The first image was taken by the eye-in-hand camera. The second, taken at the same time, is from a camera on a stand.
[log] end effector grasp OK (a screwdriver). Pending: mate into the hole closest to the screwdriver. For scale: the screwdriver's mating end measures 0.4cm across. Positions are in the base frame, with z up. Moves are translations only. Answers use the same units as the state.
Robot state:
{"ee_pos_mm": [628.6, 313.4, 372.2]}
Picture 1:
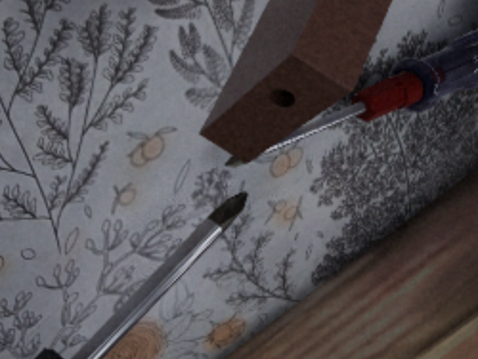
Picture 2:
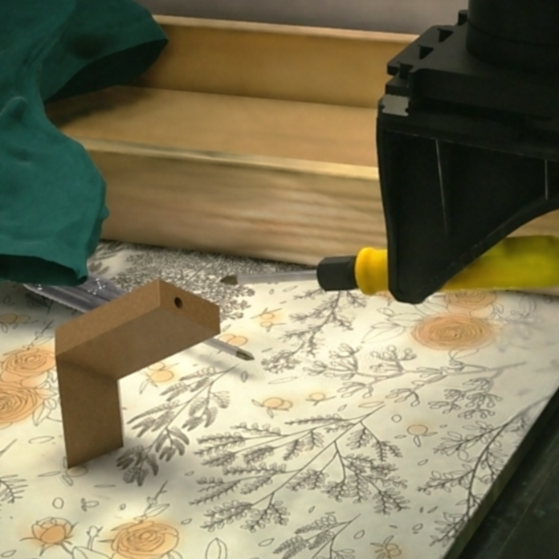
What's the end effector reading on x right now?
628.6
